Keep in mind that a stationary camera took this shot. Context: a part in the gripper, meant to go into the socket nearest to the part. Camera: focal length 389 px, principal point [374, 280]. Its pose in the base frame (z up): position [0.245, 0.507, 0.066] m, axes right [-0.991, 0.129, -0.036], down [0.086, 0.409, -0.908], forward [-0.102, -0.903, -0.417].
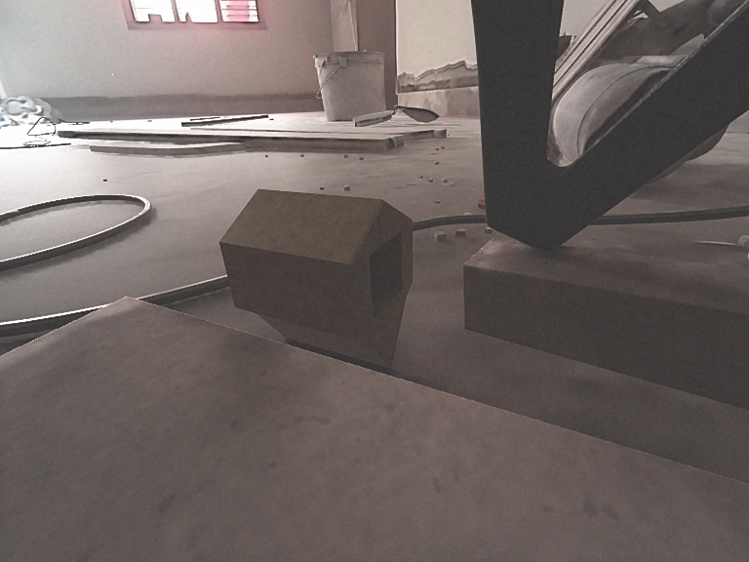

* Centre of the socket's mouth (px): [387, 274]
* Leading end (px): [478, 281]
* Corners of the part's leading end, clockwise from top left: [460, 263], [493, 236], [493, 296], [462, 329]
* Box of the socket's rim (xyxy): [369, 231, 402, 320]
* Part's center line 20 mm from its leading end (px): [577, 301]
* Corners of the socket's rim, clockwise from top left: [369, 255], [401, 231], [402, 289], [373, 320]
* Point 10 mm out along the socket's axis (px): [426, 281]
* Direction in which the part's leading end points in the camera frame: [-0.78, -0.19, 0.60]
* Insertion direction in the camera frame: [-0.88, -0.17, 0.44]
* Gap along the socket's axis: 21 mm
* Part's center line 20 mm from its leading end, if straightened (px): [579, 298]
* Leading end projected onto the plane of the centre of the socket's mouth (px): [391, 267]
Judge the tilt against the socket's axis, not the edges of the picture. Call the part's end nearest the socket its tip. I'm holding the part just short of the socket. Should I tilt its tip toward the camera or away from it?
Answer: Toward the camera.
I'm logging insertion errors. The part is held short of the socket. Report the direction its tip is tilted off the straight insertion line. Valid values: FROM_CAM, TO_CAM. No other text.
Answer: FROM_CAM
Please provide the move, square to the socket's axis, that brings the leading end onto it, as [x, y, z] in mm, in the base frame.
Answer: [1.2, 1.7, -1.1]
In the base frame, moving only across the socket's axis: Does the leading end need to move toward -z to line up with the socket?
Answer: Yes
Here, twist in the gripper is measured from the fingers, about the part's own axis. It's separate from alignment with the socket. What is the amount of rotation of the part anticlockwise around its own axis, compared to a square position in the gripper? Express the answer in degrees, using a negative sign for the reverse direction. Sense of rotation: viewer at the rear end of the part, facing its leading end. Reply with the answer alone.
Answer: 0
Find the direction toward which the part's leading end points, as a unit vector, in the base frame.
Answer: [0.69, -0.72, -0.05]
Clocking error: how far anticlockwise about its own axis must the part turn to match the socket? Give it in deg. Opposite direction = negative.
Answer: -2
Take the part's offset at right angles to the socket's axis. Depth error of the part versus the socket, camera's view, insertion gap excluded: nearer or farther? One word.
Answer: farther
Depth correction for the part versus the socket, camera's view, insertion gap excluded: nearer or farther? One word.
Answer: nearer
